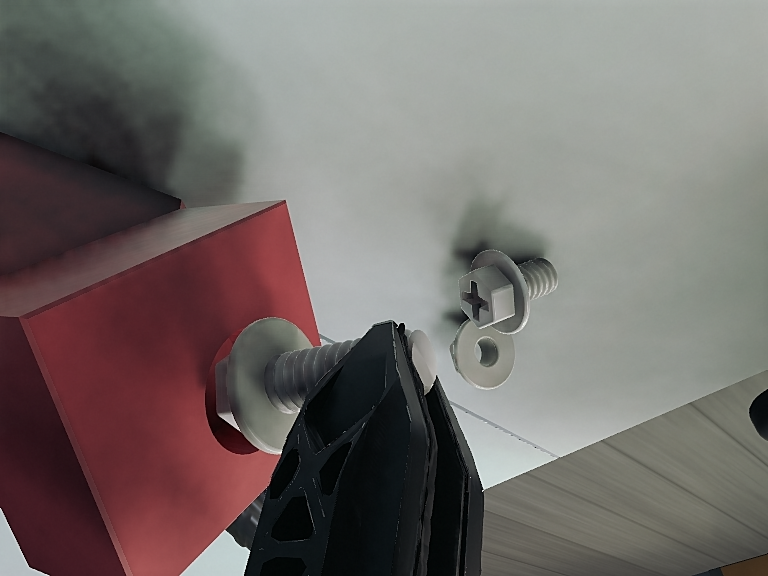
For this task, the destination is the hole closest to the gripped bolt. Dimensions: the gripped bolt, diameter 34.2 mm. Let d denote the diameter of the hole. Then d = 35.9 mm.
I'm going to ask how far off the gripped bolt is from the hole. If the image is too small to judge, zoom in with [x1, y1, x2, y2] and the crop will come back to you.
[30, 106, 500, 576]
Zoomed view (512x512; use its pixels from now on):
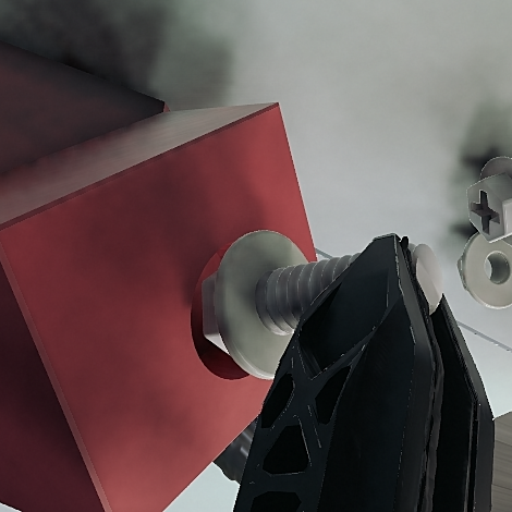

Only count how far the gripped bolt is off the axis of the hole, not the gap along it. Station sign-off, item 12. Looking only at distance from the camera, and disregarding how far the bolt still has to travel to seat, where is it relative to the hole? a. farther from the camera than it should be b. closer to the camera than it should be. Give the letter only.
b

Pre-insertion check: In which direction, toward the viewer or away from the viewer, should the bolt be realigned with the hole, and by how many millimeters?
Away from the viewer, 10 mm

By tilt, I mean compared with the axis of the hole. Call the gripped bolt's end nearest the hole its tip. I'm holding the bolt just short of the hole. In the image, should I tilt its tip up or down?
Up
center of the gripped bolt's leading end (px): [232, 309]
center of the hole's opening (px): [243, 308]
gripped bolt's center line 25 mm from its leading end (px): [315, 296]
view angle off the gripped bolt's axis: 46°
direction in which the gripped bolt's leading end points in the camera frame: [-0.85, 0.20, 0.49]
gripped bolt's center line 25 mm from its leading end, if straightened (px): [317, 319]
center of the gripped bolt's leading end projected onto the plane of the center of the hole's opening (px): [215, 307]
